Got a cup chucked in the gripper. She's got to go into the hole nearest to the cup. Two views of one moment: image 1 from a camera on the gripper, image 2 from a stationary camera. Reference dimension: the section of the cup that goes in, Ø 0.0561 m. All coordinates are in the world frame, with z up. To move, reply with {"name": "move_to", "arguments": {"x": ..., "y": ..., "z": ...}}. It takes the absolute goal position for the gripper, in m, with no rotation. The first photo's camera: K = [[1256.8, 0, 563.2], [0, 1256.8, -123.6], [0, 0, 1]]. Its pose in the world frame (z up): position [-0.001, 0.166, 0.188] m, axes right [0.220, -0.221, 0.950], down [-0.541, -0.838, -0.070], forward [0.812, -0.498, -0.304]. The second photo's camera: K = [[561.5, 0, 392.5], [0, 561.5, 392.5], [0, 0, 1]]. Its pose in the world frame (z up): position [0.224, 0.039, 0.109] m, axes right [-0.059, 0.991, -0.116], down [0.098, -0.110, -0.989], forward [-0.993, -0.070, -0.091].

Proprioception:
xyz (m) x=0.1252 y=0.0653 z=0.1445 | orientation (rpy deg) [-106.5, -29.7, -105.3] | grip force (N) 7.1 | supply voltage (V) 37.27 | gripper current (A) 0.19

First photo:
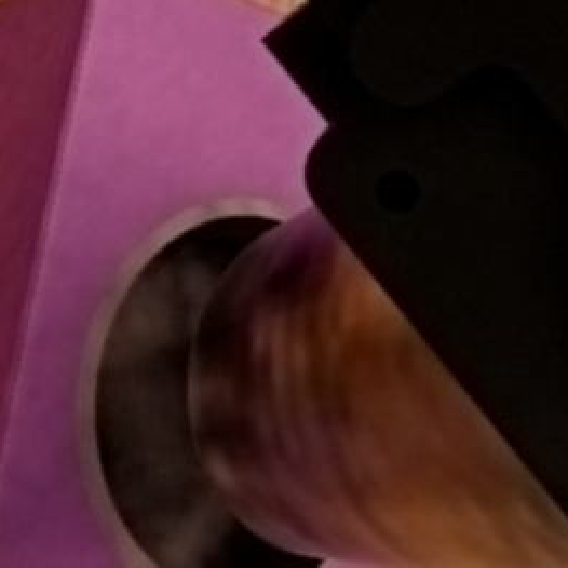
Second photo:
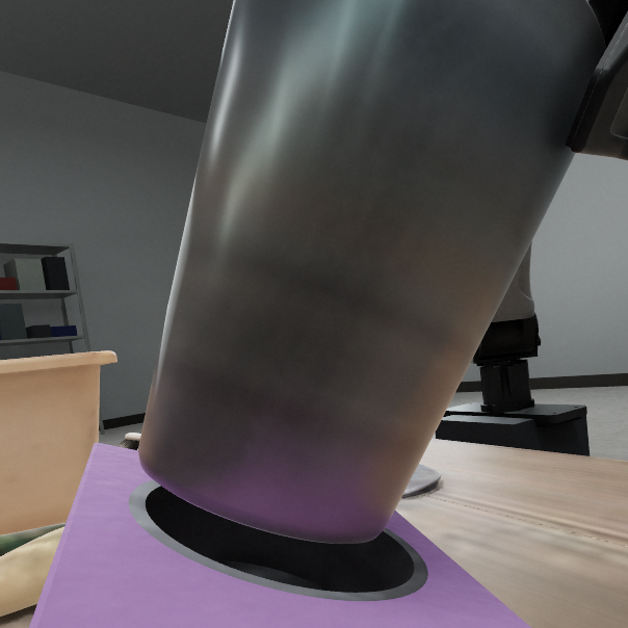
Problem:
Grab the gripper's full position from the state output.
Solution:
x=0.1252 y=0.0653 z=0.1445
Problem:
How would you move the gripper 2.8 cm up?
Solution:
{"name": "move_to", "arguments": {"x": 0.1252, "y": 0.0653, "z": 0.1725}}
